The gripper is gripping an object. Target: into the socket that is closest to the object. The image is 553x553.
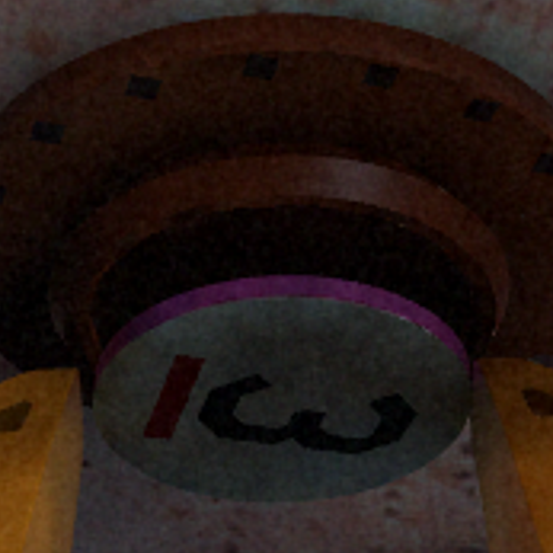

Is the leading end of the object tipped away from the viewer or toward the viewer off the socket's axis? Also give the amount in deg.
0.4° away

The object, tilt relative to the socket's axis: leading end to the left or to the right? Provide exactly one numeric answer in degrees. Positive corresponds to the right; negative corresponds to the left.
0.6

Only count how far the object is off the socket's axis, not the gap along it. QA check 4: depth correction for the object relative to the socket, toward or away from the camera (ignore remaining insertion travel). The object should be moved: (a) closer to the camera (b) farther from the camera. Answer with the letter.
a
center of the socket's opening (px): (283, 331)
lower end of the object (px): (284, 384)
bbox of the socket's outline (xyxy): [82, 207, 477, 433]
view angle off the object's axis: 57.1°
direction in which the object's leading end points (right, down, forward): [-0.07, -0.76, 0.65]
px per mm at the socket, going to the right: 9.3

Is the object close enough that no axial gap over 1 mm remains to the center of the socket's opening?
no
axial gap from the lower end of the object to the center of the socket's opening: 4.9 mm
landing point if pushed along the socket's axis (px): (284, 345)
